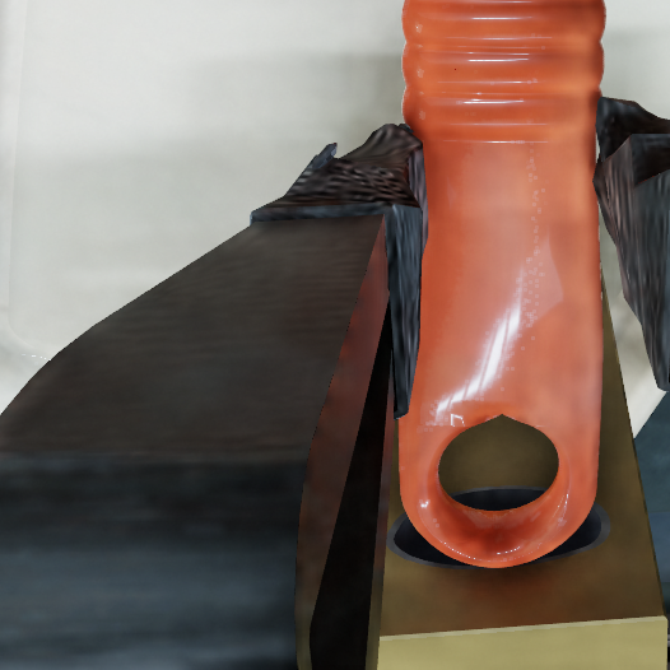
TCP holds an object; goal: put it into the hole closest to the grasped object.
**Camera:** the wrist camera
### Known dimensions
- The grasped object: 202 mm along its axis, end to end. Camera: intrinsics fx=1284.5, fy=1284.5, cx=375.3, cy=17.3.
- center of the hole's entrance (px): (496, 526)
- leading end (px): (492, 553)
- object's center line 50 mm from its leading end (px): (509, 225)
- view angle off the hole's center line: 29.0°
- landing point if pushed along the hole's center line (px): (494, 565)
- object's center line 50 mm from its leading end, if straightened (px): (457, 317)

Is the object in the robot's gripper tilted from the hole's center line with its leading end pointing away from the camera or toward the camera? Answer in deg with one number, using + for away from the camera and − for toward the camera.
-16.4

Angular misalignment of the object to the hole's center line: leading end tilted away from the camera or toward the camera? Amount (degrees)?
toward, 16.4°

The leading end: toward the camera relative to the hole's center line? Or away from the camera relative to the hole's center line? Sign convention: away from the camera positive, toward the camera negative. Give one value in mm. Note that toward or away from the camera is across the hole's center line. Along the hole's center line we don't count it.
-5.4

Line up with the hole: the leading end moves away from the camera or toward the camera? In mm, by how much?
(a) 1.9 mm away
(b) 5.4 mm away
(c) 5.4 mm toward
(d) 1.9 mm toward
b
